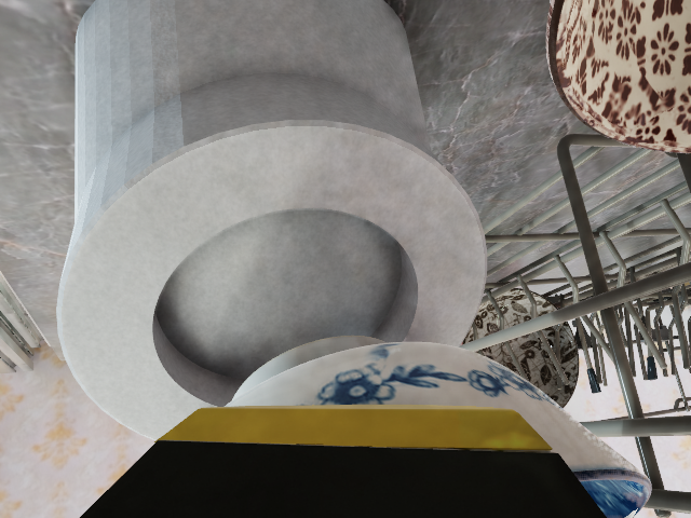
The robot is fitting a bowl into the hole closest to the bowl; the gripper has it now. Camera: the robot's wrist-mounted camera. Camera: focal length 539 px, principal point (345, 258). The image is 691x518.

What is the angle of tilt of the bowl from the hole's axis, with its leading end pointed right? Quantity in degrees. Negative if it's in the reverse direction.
-3

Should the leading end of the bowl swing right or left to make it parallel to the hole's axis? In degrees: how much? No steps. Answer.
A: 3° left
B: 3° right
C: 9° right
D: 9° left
B

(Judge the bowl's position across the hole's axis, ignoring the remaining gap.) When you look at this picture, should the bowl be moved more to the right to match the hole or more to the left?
left

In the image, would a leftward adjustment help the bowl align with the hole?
Yes

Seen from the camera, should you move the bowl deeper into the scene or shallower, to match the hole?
Shallower

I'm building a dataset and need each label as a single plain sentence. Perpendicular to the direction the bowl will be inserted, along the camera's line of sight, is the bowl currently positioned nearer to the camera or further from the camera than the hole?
It is positioned further from the camera.

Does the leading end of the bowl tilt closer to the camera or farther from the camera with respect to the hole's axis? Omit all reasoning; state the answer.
Closer

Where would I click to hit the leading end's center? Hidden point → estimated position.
(318, 391)

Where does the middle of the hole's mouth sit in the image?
(293, 323)

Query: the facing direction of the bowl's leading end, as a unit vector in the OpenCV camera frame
[-0.32, -0.68, 0.66]

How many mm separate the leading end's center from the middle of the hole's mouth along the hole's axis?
6 mm

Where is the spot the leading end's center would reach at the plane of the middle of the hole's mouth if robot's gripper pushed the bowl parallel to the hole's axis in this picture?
(313, 374)

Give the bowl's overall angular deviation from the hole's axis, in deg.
9
